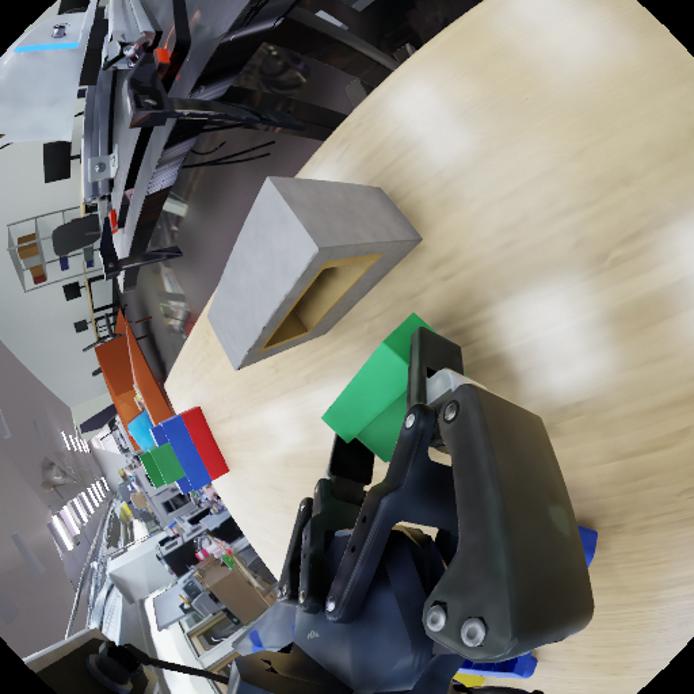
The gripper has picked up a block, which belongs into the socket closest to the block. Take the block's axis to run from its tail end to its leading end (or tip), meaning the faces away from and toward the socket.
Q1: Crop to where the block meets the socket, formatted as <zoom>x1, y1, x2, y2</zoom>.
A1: <zoom>150, 210, 460, 520</zoom>
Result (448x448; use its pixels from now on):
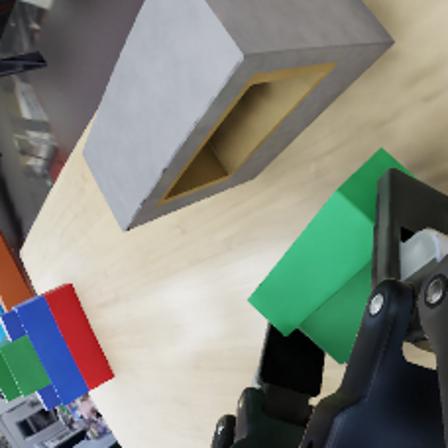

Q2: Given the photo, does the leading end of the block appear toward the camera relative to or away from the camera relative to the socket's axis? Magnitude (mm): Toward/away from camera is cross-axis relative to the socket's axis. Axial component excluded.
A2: Away, 2 mm

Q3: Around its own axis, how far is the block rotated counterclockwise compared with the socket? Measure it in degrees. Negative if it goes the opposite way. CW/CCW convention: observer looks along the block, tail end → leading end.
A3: 0

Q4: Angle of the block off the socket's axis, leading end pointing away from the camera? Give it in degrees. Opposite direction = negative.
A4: 1

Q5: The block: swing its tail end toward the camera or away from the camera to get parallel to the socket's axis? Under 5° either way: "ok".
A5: ok

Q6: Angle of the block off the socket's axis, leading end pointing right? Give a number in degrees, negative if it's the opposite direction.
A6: -15

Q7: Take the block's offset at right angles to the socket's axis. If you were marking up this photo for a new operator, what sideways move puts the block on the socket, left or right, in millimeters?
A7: Left, 4 mm

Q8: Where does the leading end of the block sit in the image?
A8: [309, 229]

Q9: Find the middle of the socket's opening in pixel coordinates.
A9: [237, 139]

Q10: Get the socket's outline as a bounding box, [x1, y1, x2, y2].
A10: [163, 71, 326, 200]

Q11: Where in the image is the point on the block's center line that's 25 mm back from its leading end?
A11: [367, 282]

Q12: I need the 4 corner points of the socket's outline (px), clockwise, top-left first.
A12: [250, 84], [326, 71], [229, 174], [163, 200]

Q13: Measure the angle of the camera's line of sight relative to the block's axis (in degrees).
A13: 87°

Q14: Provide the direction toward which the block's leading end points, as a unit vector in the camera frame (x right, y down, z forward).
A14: [-0.73, -0.66, 0.14]

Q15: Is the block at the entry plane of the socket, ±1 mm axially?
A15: No

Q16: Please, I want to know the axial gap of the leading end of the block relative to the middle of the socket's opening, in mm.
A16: 37 mm

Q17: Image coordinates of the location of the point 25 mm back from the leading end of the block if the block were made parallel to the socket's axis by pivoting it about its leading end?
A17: [351, 295]

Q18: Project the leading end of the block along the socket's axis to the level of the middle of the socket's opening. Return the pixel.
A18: [248, 135]
